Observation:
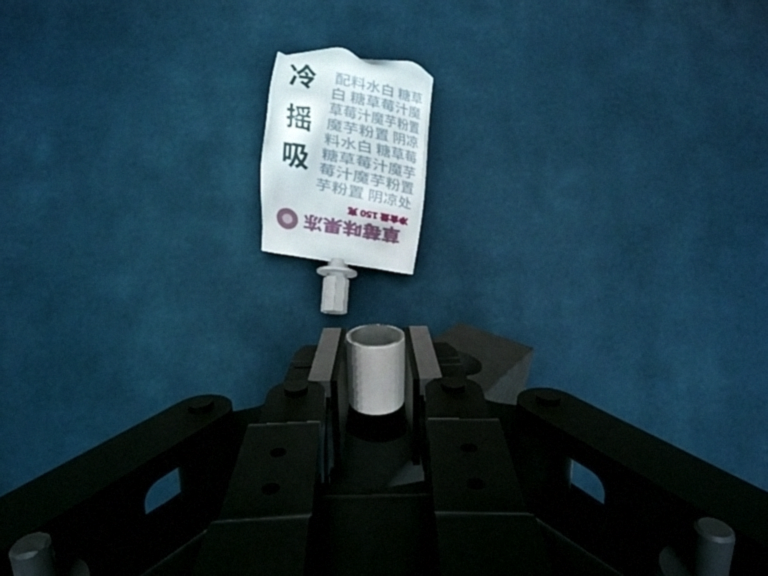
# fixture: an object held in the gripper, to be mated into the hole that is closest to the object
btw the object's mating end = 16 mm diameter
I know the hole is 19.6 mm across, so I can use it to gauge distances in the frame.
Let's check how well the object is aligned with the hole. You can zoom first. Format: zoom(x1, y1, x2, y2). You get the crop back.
zoom(280, 310, 440, 470)
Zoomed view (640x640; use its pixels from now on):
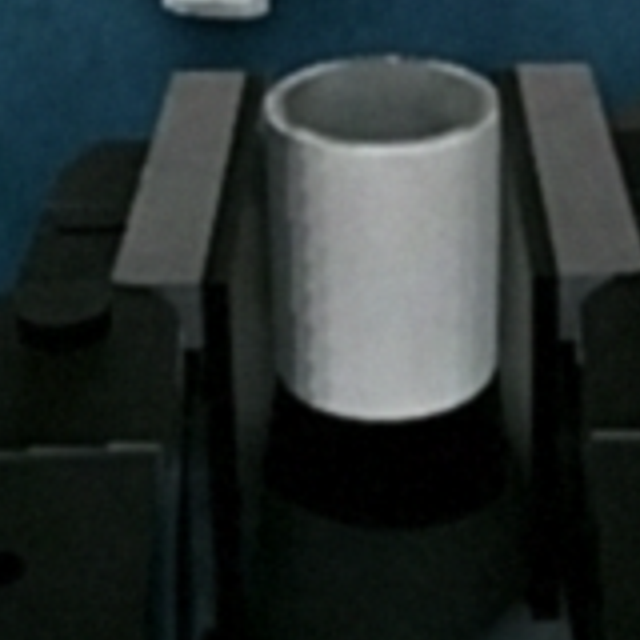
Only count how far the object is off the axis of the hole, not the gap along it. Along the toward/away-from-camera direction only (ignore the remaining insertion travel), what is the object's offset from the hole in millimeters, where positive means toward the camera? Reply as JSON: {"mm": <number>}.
{"mm": 1.7}
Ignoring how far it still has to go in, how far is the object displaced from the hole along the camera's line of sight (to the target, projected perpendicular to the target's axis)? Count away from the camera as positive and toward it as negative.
-1.7 mm
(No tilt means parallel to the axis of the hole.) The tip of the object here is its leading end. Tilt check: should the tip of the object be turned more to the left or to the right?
left
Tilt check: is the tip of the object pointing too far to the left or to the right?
right
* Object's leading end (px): (385, 364)
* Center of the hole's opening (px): (378, 446)
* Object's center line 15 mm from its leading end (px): (383, 172)
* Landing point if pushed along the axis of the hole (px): (373, 459)
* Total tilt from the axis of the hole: 7°
